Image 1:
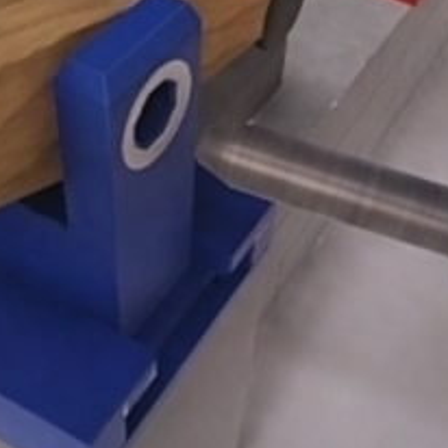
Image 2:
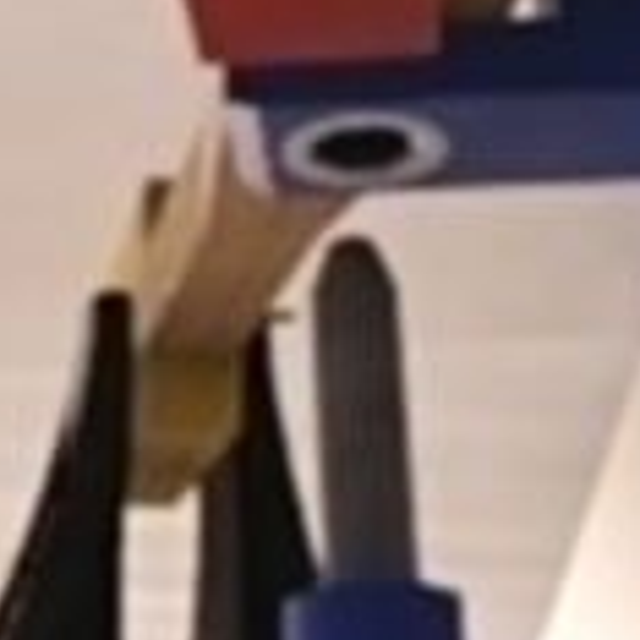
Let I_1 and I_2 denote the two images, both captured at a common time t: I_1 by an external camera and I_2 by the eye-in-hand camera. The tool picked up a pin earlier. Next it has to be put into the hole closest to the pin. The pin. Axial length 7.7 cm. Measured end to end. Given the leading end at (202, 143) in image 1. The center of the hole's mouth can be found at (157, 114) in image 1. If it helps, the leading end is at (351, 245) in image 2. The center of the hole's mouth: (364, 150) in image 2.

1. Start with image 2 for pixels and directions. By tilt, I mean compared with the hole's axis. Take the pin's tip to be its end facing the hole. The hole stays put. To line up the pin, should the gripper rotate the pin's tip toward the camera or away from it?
Rotate the tip 11° toward the camera.

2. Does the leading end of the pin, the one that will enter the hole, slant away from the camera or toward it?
away

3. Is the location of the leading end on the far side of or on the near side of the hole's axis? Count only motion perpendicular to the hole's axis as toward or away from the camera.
far side

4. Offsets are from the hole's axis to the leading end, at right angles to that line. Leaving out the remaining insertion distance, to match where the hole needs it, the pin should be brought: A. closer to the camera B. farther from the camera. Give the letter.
A

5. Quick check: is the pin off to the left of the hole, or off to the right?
It's off to the left.

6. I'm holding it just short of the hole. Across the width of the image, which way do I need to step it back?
To the right.
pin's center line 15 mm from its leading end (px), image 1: (320, 181)
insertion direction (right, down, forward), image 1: [-0.88, -0.42, 0.23]
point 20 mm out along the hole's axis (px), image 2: (377, 363)
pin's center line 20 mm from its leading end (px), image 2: (363, 447)
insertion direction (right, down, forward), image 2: [-0.04, -0.94, 0.33]
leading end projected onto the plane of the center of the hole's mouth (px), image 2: (346, 163)
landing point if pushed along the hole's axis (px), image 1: (146, 116)

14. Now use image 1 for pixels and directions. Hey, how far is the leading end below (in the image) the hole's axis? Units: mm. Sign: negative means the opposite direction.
0.8

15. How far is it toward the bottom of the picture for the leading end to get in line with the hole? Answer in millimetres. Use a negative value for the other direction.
-0.8
